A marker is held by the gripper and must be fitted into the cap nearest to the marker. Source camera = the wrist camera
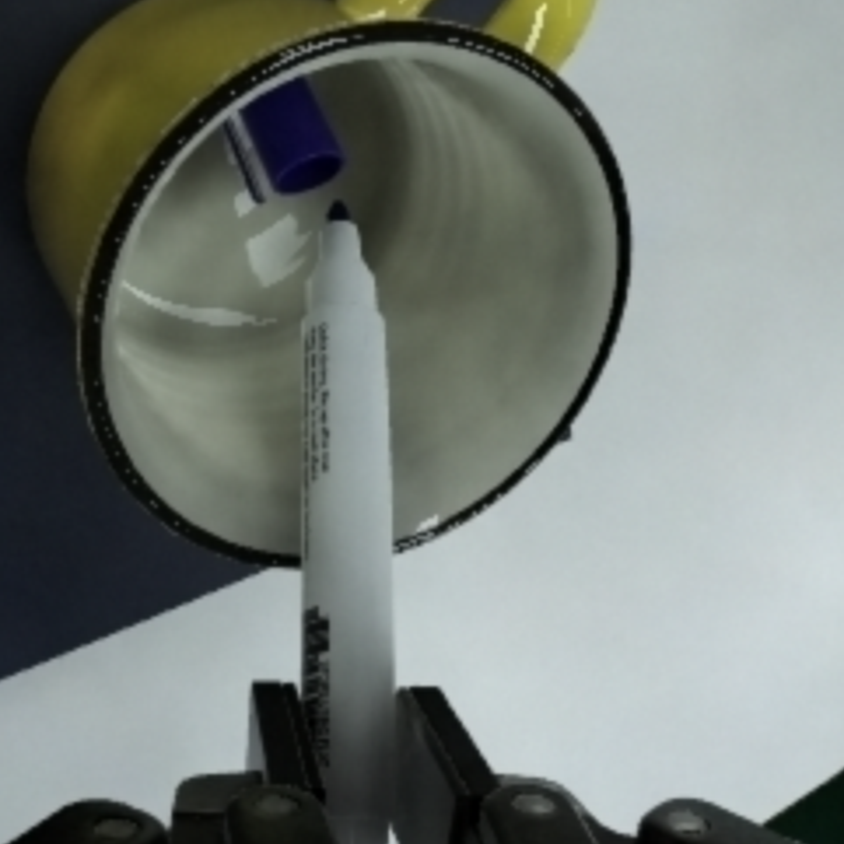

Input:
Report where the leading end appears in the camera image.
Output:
[337, 201]
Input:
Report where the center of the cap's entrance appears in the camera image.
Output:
[309, 174]
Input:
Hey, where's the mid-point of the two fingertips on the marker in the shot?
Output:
[340, 742]
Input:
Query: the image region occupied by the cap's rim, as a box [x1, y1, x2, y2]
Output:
[277, 155, 341, 192]
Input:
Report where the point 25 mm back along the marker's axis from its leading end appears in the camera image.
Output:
[342, 308]
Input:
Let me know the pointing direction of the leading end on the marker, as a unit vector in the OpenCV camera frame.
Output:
[0.05, -0.93, 0.37]
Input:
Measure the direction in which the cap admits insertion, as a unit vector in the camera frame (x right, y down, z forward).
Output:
[-0.34, -0.93, 0.16]
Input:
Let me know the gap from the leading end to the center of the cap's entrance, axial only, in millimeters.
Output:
5.6
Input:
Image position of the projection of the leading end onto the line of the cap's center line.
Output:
[321, 198]
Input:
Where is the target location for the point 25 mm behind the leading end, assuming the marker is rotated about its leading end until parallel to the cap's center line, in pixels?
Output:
[388, 315]
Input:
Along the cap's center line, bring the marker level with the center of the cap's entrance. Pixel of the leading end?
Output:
[326, 177]
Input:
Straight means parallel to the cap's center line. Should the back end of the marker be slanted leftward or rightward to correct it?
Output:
It should be slanted rightward.
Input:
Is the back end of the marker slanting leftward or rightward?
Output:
It slants leftward.
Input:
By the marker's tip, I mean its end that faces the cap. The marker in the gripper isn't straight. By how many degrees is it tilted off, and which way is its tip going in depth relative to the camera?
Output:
19°, tip away from the camera
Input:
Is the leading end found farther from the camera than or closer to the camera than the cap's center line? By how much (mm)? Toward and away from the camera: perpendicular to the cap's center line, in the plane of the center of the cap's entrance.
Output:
4.6 mm farther
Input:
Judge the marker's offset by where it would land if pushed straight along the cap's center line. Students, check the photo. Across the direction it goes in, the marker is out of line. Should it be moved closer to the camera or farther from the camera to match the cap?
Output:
Closer
